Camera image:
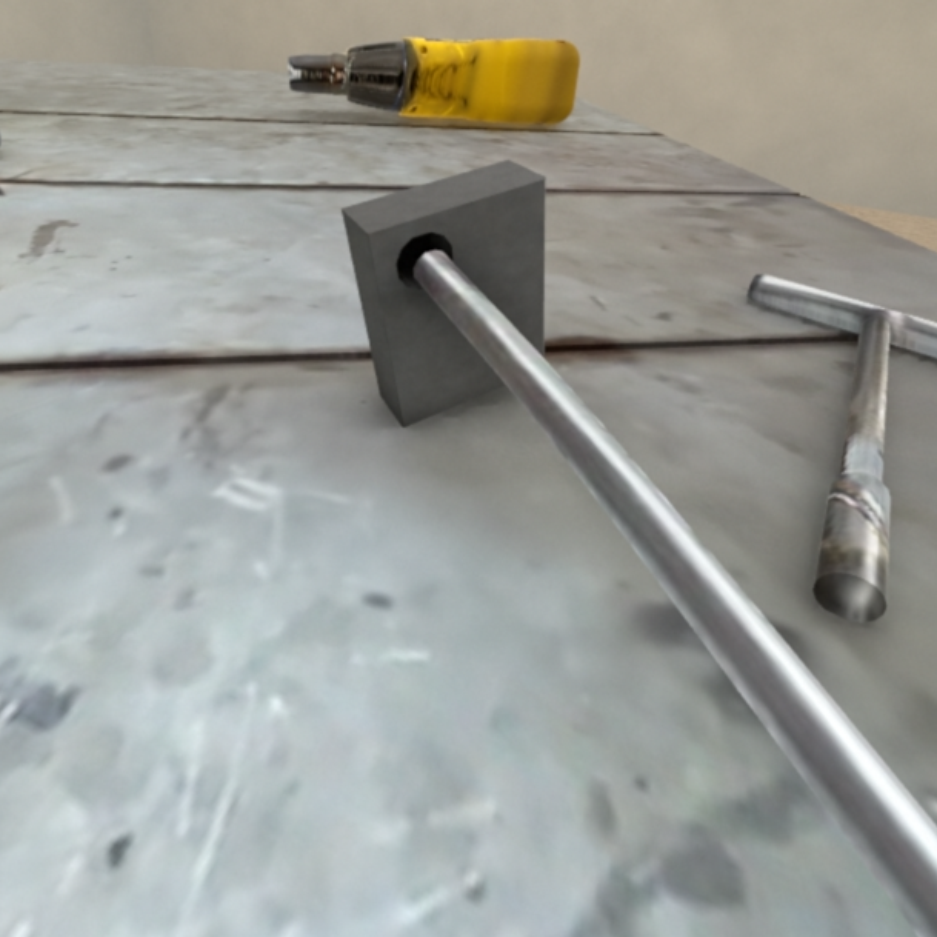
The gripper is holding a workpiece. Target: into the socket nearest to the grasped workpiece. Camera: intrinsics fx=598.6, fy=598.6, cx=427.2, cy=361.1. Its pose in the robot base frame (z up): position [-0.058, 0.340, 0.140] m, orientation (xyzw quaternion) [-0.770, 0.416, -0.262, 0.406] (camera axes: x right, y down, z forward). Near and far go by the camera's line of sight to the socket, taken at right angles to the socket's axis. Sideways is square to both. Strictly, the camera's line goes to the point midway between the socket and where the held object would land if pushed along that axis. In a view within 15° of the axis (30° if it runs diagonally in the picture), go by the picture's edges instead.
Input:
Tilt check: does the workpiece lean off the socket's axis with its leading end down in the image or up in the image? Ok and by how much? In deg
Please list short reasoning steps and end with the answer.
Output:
Leading end at [430, 266]
50 mm back along its center line: [541, 412]
If it were straight, that would be at [553, 372]
The difference has a component of 38.6 px down in the image
At about 5.4 px/mm, that's 38.6 / 5.4 = 7.1 mm
Its rear end leans asin(7.1 / 50) = 8° that way, so its leading end points up in the image
Answer: 8 degrees up

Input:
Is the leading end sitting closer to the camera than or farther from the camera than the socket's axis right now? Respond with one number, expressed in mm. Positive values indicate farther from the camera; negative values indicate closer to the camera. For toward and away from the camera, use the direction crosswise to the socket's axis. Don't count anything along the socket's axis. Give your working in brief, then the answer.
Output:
Leading end at [430, 266], socket at [425, 261]
Gap along the axis ≈ 1.6 mm
Pushed straight in, it lands at [427, 264]
Its miss has a component of 3.4 px farther from the camera
Scale that way ≈ 3.35 px/mm
Offset = 3.4 / 3.35 = 1.0 mm
Answer: 1.0

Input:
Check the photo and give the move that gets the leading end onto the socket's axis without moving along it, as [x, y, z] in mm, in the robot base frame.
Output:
[-0.6, 0.4, 0.8]

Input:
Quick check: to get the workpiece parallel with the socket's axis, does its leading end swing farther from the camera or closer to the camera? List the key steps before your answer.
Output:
If it were straight, the workpiece would be seen about 36° from end-on
It's seen about 44° from end-on
Its rear end leans 44 - 36 = 8° farther from the camera, so its leading end points closer to the camera
Answer: farther

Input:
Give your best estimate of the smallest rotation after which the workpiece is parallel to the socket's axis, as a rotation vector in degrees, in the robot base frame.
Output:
[-9, 6, 0]

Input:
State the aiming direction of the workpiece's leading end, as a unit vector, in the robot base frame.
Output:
[0.53, 0.83, 0.19]

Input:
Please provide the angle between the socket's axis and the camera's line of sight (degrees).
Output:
35

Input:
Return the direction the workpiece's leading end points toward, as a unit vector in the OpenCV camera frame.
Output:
[-0.42, -0.66, 0.63]

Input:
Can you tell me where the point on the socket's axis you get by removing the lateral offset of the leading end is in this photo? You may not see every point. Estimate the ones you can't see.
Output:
[428, 263]

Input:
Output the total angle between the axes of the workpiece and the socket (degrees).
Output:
11
